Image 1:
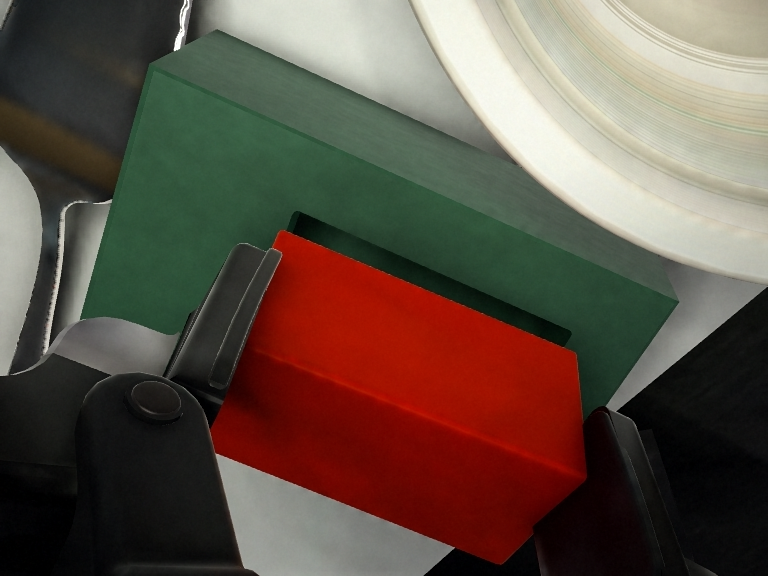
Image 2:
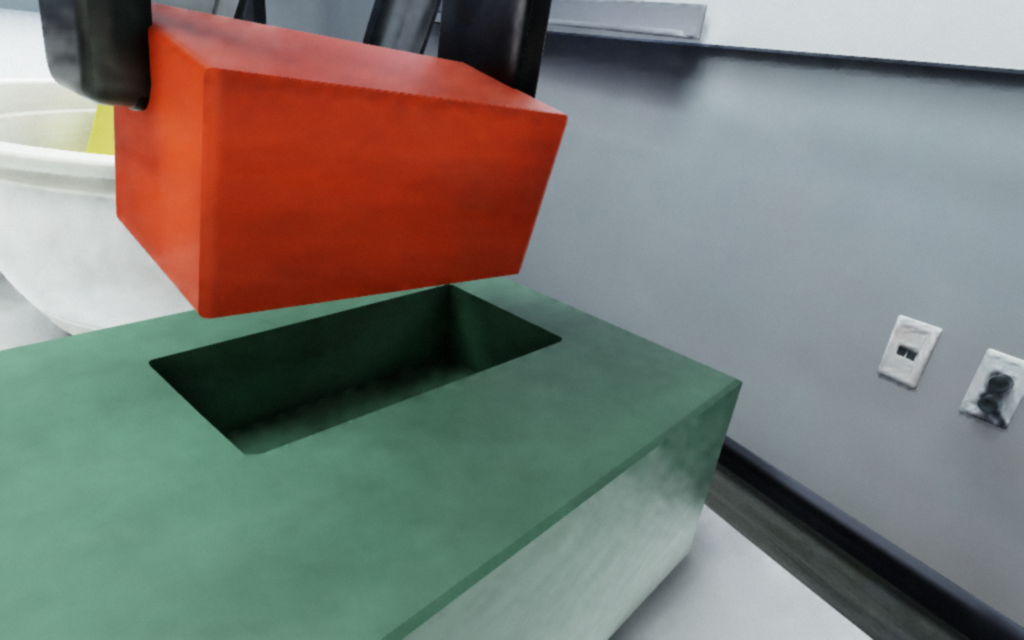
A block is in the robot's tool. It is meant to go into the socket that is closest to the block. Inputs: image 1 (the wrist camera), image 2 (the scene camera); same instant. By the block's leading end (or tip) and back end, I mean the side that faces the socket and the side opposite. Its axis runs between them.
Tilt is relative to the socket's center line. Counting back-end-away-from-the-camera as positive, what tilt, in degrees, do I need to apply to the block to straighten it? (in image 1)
-12 degrees
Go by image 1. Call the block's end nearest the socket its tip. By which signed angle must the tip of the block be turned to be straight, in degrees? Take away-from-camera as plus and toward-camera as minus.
+12°
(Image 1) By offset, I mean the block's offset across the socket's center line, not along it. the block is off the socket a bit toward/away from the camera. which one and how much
toward, 8 mm
